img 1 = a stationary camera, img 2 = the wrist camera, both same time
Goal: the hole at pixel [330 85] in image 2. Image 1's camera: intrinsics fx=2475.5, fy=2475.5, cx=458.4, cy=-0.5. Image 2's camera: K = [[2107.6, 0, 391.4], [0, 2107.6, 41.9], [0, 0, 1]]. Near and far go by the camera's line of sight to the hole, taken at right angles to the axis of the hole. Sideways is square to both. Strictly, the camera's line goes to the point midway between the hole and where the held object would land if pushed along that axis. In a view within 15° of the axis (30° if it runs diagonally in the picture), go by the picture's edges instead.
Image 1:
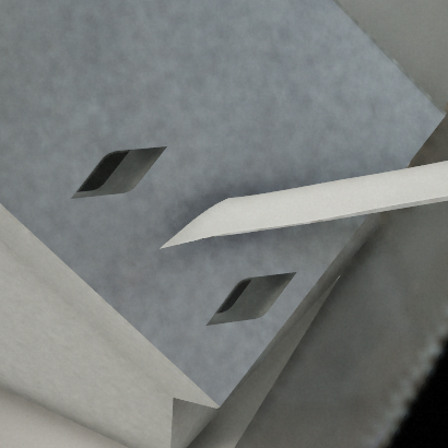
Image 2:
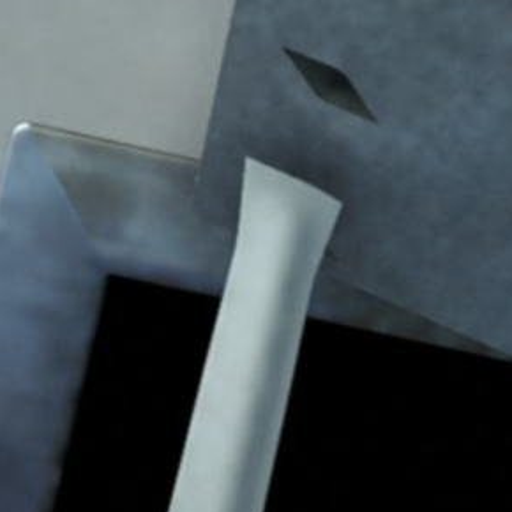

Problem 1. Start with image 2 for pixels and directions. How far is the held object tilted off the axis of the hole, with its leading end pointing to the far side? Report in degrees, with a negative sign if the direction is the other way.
-0.6

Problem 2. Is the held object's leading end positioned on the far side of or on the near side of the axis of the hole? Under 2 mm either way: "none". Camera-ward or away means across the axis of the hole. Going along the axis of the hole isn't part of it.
far side

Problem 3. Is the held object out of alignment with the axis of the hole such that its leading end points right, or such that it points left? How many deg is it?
left, 13.8°

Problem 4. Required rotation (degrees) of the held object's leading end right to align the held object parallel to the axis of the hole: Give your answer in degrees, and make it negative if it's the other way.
13.8
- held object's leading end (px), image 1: (193, 221)
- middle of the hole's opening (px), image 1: (119, 172)
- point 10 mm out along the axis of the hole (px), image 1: (150, 174)
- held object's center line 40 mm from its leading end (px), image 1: (394, 187)
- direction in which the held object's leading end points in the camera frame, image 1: [-0.66, 0.16, 0.73]
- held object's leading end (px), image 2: (295, 179)
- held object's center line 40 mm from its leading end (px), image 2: (228, 468)
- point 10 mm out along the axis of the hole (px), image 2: (297, 139)
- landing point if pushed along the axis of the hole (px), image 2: (318, 141)
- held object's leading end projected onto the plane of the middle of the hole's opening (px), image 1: (171, 219)
